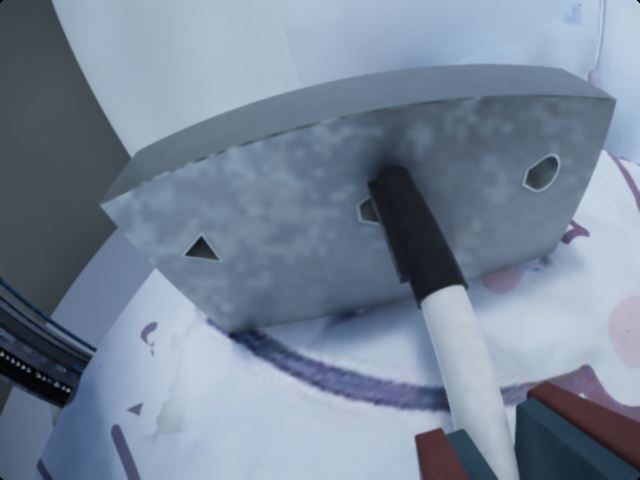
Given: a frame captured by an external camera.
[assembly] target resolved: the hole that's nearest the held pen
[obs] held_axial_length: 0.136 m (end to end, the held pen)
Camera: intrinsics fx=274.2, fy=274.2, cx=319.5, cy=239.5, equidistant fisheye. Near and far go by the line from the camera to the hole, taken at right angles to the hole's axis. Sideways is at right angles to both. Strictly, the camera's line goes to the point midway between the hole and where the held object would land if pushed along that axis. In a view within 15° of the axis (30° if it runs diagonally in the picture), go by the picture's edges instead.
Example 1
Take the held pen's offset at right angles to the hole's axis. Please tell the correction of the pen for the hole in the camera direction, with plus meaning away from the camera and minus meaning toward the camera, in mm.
+10.5 mm

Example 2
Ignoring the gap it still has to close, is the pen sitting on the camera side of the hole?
Yes
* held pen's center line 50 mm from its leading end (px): [463, 377]
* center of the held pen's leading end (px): [388, 180]
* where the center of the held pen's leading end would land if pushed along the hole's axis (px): [386, 175]

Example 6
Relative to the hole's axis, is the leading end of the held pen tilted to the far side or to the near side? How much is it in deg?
near side, 6 degrees

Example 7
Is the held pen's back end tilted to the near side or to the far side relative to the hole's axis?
far side
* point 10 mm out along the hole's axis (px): [398, 230]
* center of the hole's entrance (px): [388, 206]
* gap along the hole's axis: 1.9 mm
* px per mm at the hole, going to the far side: 2.5
